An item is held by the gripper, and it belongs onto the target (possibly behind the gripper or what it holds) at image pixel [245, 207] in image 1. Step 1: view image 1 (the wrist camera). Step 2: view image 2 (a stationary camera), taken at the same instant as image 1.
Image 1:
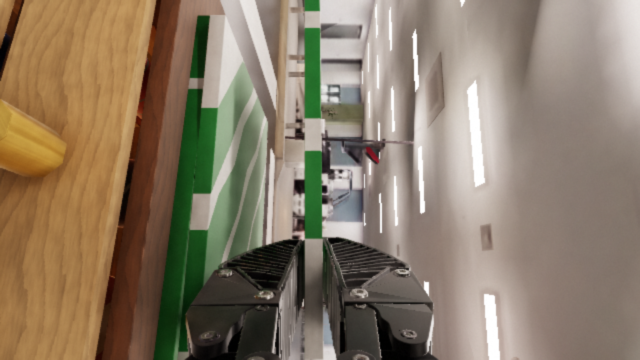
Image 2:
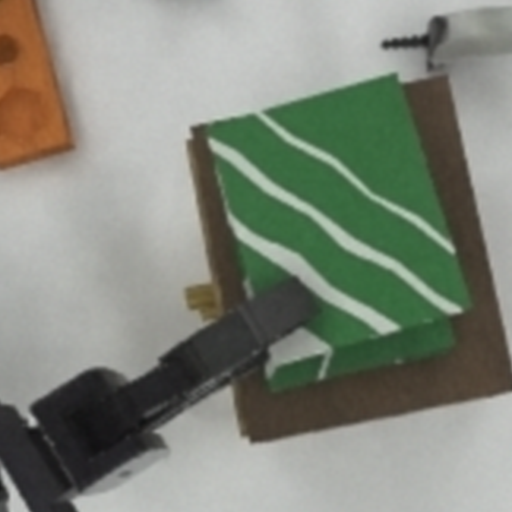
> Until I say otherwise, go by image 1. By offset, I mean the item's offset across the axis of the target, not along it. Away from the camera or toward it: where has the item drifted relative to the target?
Away from it

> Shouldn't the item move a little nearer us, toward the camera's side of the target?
Yes

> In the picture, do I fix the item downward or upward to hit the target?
Fix it downward in the picture.

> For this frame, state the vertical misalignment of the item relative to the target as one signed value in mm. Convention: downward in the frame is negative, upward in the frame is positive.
+11.8 mm

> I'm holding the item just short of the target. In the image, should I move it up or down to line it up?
down
